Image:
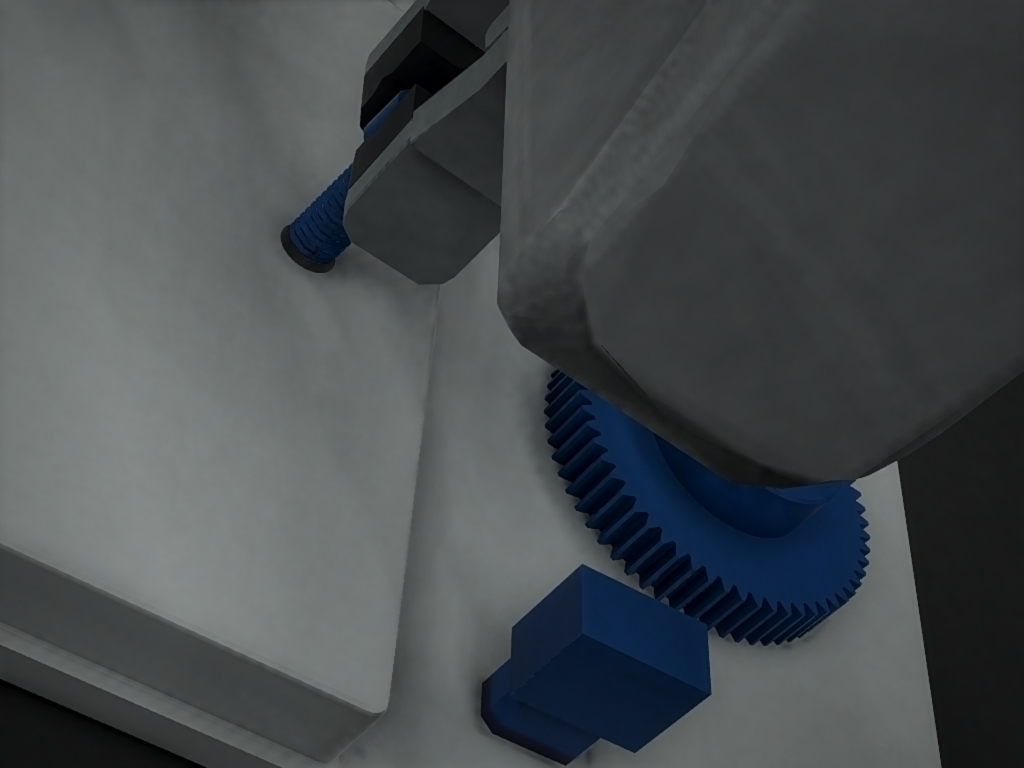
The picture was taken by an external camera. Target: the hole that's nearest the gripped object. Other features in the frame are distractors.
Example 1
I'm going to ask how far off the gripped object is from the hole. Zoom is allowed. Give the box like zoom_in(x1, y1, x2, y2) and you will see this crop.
zoom_in(250, 200, 350, 300)
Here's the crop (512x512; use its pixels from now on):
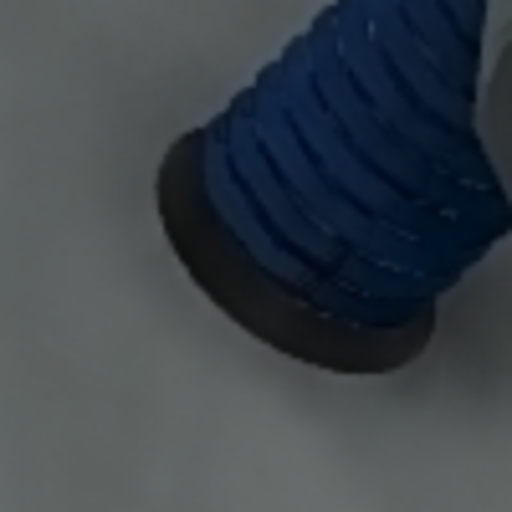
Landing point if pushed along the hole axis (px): [296, 242]
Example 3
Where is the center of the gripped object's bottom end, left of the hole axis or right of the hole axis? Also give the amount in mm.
0 mm
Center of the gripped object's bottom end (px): [312, 222]
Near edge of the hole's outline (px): [239, 319]
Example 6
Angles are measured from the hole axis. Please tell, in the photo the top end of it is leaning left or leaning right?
right
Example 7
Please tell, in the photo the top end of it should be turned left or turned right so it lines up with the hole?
left
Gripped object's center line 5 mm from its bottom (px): [418, 118]
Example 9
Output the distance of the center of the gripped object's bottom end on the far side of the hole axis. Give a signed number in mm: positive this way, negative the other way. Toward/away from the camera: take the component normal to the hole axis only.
0
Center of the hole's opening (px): [298, 246]
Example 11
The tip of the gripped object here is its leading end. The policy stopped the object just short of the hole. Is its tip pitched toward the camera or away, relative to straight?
Its tip is pitched toward the camera.
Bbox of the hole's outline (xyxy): [161, 125, 433, 369]
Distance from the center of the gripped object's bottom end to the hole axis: 0 mm
